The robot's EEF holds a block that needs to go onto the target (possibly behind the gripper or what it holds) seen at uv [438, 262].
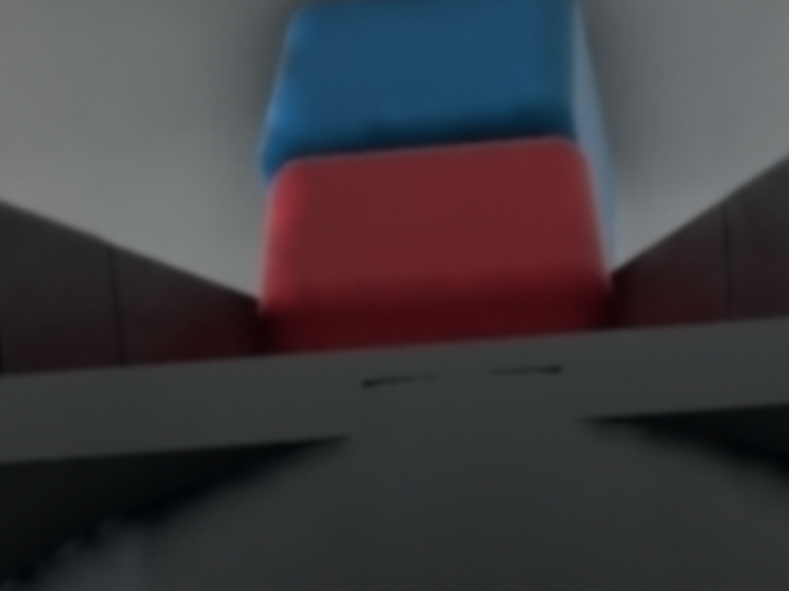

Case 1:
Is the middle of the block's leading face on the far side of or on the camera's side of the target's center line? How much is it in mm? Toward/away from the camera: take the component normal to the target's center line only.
Camera's side, 1.8 mm
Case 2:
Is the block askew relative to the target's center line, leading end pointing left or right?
Left
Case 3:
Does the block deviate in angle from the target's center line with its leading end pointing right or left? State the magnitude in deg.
Left, 3.8 degrees
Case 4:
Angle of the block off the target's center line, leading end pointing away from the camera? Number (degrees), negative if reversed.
8.4
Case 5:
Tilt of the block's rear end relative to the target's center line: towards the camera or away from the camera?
Towards
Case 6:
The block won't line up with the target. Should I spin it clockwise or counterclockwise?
Spin it 6.7° counterclockwise.
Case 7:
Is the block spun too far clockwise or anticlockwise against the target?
clockwise
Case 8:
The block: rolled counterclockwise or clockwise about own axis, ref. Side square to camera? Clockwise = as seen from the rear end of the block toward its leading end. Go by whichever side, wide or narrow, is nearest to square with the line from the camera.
Counterclockwise
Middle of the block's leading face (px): (441, 284)
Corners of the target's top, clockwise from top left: (255, 160), (562, 116), (612, 359), (325, 396)
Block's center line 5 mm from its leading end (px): (442, 314)
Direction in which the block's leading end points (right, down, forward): [-0.06, -0.40, 0.92]
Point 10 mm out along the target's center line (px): (431, 335)
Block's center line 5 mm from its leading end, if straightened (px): (437, 322)
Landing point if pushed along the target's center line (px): (445, 245)
